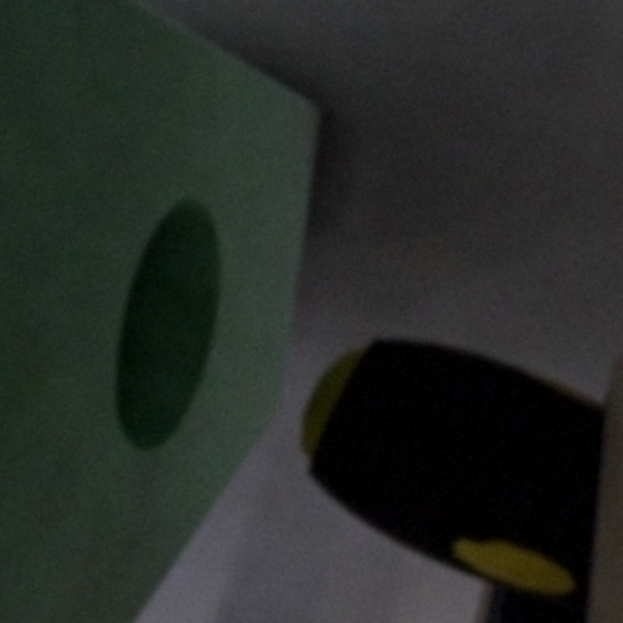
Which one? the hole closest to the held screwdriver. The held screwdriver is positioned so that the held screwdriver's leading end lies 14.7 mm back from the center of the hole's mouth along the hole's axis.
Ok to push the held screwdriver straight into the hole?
No. Tilt the held screwdriver's back end 14.6° up in the image and 2.4° away from the camera, pivoting on its leading end. Shift the held screwdriver 5 mm up in the image and 4 mm away from the camera. Then push it straight in.
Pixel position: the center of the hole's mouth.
(177, 326)
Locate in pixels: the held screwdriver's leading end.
(312, 392)
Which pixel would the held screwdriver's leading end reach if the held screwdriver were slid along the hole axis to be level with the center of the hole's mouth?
(154, 367)
